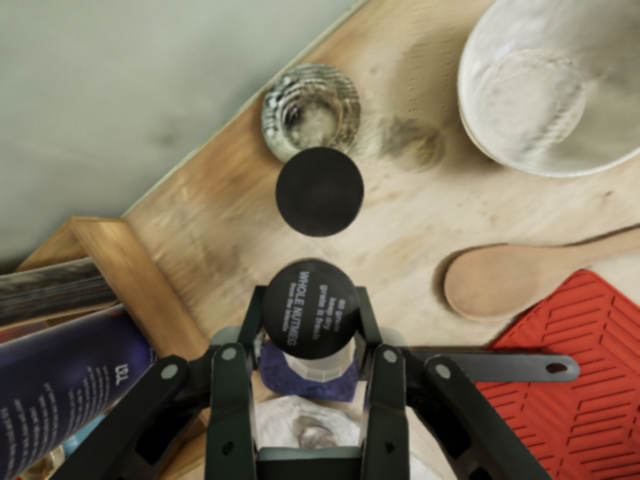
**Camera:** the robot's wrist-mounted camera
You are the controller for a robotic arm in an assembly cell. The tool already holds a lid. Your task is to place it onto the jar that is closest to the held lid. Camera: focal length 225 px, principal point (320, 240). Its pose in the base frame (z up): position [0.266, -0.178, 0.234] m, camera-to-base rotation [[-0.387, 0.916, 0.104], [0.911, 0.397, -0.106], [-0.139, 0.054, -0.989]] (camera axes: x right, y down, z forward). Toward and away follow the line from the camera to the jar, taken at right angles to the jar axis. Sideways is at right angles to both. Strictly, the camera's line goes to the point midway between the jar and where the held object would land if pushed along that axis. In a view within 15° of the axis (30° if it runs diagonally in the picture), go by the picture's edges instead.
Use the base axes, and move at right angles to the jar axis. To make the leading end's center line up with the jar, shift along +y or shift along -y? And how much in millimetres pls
+y, 14.0 mm
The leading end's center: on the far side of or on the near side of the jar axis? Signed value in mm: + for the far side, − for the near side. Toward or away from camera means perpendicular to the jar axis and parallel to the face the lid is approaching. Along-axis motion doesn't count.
-27.2
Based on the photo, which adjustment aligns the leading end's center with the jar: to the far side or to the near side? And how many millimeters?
Far side, 27.2 mm
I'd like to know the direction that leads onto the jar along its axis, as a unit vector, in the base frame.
[0.00, 0.00, -1.00]
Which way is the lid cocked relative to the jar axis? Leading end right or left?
Left
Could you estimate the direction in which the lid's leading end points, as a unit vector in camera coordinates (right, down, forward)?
[-0.07, -0.02, 1.00]
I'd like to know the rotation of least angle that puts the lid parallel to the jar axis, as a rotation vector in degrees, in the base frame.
[10, 6, 0]
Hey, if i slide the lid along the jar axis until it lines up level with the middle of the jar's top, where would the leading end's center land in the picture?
(313, 297)
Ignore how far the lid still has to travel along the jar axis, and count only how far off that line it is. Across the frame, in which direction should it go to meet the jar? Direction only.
right
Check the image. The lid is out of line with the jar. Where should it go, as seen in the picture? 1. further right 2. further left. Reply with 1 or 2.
1
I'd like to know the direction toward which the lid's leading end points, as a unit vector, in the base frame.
[0.11, -0.18, -0.98]
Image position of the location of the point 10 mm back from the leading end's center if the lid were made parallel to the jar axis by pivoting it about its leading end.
(307, 309)
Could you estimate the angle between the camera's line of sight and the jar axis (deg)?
29.7°
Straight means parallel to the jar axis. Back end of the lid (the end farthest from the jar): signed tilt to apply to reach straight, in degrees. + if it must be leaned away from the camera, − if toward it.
5.9°
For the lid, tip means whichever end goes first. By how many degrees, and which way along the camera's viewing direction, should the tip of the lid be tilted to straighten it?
5.9° toward the camera
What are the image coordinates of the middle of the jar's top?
(317, 347)
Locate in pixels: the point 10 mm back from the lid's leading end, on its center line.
(311, 308)
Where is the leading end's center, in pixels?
(310, 302)
